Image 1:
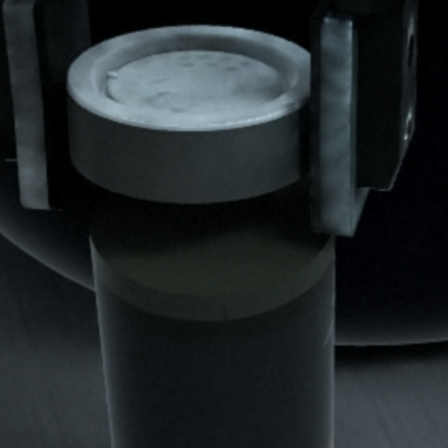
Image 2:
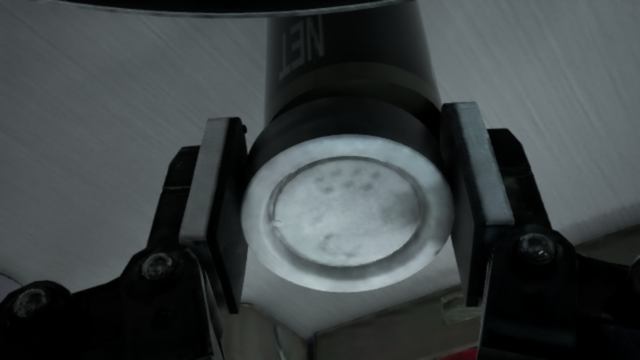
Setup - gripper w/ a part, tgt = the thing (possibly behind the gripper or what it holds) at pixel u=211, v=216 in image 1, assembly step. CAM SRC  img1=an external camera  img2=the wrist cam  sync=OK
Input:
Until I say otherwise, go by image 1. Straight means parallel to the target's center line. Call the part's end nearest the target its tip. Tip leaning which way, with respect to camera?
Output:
Toward the camera.
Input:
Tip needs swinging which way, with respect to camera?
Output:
Away from the camera.
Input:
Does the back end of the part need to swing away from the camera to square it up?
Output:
No
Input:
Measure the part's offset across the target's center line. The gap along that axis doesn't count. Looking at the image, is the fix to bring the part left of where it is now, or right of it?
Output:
The fix is to bring it right.
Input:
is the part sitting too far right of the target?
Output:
no
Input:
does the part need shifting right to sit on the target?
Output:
yes
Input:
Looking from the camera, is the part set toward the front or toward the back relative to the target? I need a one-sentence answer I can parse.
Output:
It is set toward the back.
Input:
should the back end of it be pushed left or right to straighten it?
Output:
left
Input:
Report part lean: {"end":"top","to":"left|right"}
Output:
{"end":"top","to":"right"}
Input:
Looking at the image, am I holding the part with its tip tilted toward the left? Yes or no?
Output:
Yes
